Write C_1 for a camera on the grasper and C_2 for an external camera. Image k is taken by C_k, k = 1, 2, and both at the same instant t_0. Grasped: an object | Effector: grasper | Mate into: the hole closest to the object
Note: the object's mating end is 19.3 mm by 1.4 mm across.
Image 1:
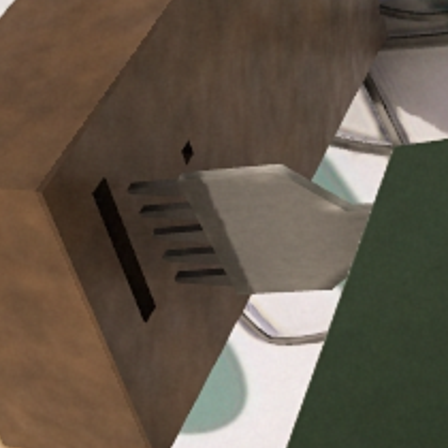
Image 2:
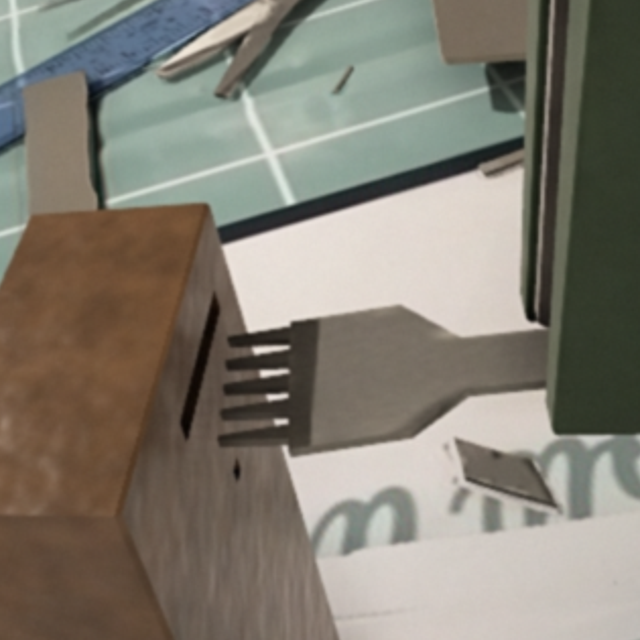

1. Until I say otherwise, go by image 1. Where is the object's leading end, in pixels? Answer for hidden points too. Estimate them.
(151, 234)
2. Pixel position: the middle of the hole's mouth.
(125, 252)
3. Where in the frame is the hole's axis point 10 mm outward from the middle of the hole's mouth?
(200, 259)
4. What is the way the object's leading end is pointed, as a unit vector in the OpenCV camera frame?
[-0.86, 0.06, 0.51]
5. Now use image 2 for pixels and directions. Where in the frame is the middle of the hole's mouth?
(201, 362)
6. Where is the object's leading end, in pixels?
(221, 390)
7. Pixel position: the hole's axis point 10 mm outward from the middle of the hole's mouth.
(286, 360)
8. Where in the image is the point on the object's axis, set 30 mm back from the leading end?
(488, 361)
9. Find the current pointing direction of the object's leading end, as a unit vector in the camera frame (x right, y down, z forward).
[-0.96, 0.15, 0.23]
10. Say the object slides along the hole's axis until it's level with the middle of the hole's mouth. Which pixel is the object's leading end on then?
(208, 390)
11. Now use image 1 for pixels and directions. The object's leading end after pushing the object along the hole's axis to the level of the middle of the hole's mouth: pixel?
(140, 233)
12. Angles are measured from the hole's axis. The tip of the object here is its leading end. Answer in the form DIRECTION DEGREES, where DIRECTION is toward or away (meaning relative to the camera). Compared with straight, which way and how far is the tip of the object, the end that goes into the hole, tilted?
away 5
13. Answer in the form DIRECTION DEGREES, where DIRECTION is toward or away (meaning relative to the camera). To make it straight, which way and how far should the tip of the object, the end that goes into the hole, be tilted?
toward 5
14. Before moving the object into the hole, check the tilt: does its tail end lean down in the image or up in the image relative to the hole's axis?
Up
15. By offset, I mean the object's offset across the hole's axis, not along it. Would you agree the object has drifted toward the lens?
No
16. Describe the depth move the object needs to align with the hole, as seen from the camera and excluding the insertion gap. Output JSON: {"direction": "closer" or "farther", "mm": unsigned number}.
{"direction": "closer", "mm": 3.2}
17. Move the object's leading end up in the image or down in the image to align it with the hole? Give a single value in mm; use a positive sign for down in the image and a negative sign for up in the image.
+2.5
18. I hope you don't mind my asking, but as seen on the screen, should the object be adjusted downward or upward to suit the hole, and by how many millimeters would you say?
Downward, 2.5 mm
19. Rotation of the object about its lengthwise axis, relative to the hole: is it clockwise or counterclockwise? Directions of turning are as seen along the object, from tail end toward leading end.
Counterclockwise
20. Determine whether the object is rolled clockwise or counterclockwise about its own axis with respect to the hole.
Counterclockwise
